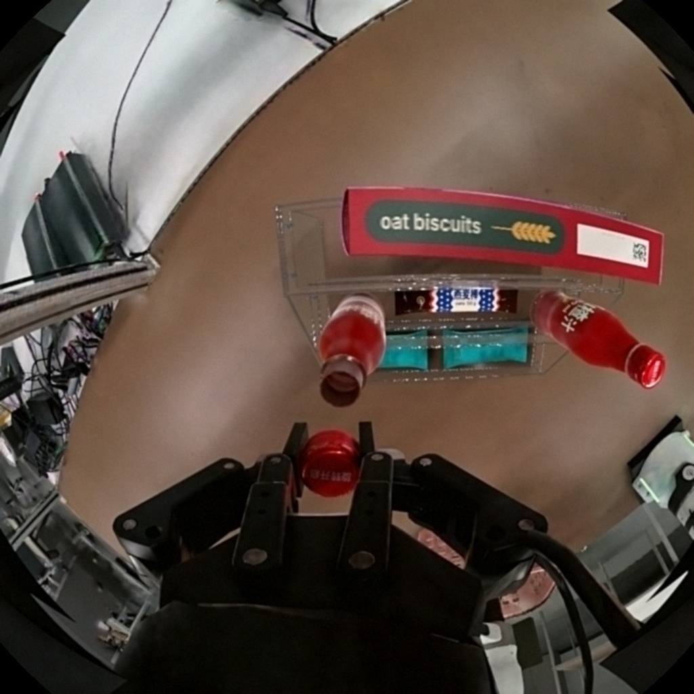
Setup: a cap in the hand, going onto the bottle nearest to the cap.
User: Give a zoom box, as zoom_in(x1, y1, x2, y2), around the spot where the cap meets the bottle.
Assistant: zoom_in(240, 320, 410, 490)
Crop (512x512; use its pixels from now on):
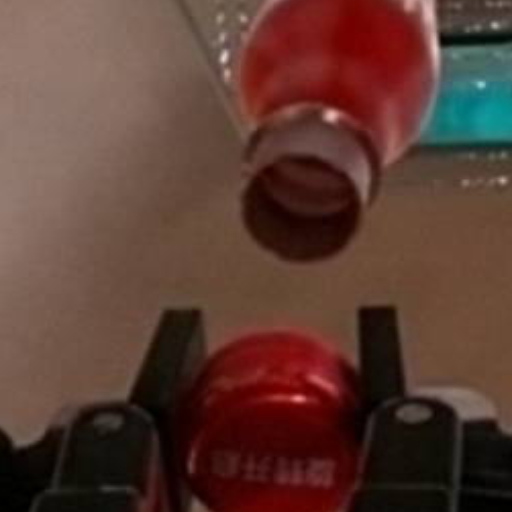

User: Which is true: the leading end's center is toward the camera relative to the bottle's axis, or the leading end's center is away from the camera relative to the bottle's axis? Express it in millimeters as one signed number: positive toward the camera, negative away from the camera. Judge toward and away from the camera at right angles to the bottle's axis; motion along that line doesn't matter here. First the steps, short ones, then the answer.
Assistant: Leading end at (278, 404), bottle at (300, 210)
Gap along the axis ≈ 36.7 mm
Pushed straight on, it lands at (307, 287)
Its miss has a component of 72.6 px away from the camera
Scale that way ≈ 4.5 px/mm
Offset = 72.6 / 4.5 = 16.1 mm
So: -16.1

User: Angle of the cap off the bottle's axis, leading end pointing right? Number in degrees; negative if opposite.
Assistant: -4

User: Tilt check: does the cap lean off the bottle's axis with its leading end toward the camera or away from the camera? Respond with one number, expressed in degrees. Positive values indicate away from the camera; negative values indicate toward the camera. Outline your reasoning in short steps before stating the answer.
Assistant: Leading end at (278, 404)
10 mm back along its center line: (276, 436)
If it were straight, that would be at (269, 444)
The difference has a component of 9.0 px toward the camera
At about 4.74 px/mm, that's 9.0 / 4.74 = 1.9 mm
Its rear end leans asin(1.9 / 10) = 11° that way, so its leading end points away from the camera
So: 11

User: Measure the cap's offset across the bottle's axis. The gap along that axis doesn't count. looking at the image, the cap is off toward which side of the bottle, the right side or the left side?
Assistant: the right side

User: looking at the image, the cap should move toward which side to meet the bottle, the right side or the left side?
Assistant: the left side

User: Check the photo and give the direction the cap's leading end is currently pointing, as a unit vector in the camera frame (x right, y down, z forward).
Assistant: [0.00, -0.17, 0.99]

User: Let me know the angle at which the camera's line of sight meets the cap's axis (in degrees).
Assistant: 29

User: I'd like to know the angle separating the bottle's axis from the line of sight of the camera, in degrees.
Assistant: 28

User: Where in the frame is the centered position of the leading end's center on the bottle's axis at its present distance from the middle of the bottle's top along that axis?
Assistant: (269, 319)
